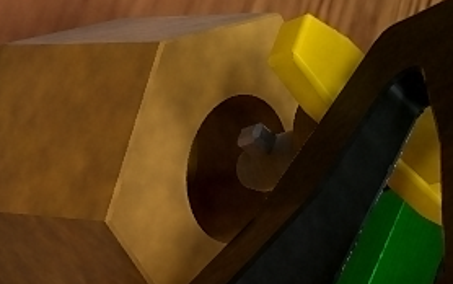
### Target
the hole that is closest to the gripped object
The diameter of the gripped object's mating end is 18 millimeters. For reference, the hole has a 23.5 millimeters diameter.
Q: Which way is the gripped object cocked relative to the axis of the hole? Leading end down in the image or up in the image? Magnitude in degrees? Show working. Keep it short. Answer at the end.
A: Leading end at [248, 170]
30 mm back along its center line: [392, 126]
If it were straight, that would be at [398, 177]
The difference has a component of 51.3 px up in the image
At about 6.97 px/mm, that's 51.3 / 6.97 = 7.4 mm
Its tail end leans asin(7.4 / 30) = 14° that way, so its leading end points down in the image
=> Down, 14°
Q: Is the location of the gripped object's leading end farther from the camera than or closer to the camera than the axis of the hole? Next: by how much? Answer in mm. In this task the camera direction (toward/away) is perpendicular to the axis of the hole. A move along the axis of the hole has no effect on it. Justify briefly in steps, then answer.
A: Leading end at [248, 170], hole at [240, 167]
Gap along the axis ≈ 3.2 mm
Pushed straight in, it lands at [233, 169]
Its miss has a component of 6.5 px closer to the camera
Scale that way ≈ 4.34 px/mm
Offset = 6.5 / 4.34 = 1.5 mm
=> Closer, 1.5 mm
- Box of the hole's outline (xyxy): [186, 94, 288, 243]
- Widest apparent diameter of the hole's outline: 150 px
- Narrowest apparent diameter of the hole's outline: 100 px
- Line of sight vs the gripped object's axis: 46°
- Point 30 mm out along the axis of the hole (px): [387, 175]
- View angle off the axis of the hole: 46°
